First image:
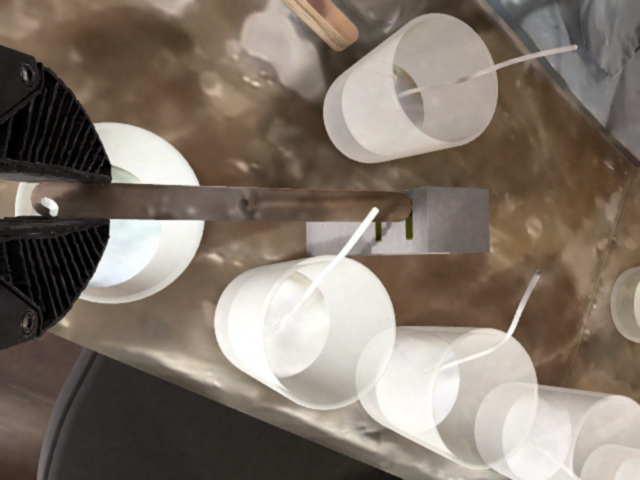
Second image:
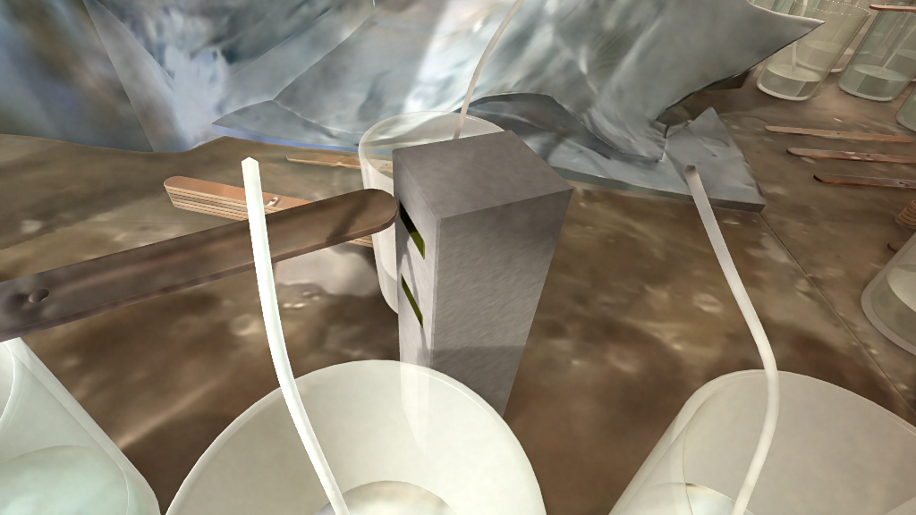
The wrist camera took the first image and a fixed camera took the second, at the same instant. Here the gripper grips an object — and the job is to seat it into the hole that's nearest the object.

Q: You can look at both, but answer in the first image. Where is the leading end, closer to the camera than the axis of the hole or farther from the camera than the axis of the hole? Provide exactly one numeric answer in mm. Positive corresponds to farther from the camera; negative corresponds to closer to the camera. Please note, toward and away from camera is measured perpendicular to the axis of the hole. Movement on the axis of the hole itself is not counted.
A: -3

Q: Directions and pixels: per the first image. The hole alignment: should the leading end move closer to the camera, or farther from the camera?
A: Farther

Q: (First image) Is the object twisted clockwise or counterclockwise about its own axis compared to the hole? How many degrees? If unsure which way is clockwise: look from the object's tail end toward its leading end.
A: 7° clockwise

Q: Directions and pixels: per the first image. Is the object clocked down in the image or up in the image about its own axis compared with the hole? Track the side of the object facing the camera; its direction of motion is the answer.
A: Down

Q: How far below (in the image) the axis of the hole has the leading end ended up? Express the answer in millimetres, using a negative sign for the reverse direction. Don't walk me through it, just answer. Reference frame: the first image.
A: -5

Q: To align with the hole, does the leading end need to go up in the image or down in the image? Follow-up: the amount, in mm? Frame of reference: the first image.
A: 5 mm down

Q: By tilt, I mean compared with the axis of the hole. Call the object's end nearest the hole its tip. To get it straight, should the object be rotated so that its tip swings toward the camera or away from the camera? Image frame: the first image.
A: Away from the camera

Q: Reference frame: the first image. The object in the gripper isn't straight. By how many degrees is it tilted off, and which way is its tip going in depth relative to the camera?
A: 4°, tip toward the camera
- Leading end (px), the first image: (410, 207)
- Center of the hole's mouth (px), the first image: (408, 219)
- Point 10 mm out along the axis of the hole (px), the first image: (385, 219)
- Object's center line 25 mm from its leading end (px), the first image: (346, 205)
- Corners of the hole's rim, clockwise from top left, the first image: (405, 202), (411, 200), (412, 237), (406, 238)
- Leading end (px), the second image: (396, 202)
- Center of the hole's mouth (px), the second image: (411, 228)
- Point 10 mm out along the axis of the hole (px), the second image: (361, 239)
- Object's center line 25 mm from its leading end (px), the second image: (264, 238)
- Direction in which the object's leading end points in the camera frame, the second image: [0.91, -0.30, 0.30]
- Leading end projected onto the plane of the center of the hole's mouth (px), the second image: (403, 201)
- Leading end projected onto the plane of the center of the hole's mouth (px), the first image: (414, 207)
